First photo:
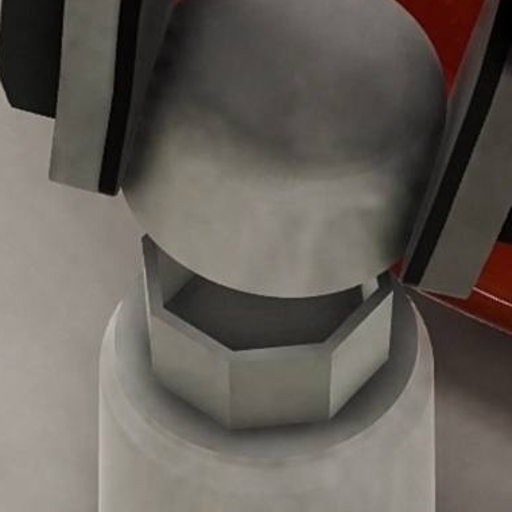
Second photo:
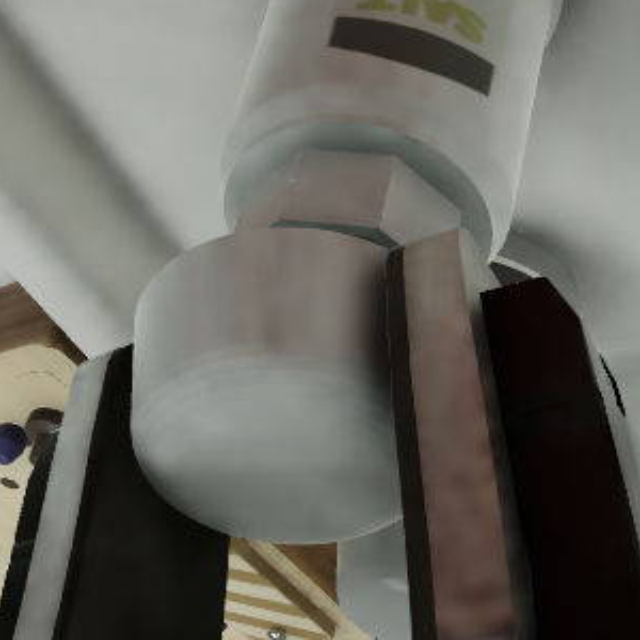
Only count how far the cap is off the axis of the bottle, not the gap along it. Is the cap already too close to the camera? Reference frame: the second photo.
Yes
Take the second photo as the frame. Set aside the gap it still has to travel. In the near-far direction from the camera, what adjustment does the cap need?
Move it farther from the camera.
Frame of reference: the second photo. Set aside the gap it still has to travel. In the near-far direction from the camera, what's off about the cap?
It's too near the camera.
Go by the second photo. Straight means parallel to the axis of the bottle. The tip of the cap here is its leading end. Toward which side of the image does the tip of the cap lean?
Left
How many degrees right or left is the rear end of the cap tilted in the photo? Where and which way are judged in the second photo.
10.2° right.
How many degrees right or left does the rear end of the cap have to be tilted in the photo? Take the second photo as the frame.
10.2° left.
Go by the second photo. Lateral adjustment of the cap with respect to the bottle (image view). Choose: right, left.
Right
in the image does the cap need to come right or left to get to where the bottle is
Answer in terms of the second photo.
right
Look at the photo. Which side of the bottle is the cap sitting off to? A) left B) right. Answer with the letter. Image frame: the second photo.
A
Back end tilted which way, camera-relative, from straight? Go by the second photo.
Toward the camera.
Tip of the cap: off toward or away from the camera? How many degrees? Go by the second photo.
Away, 3.3°
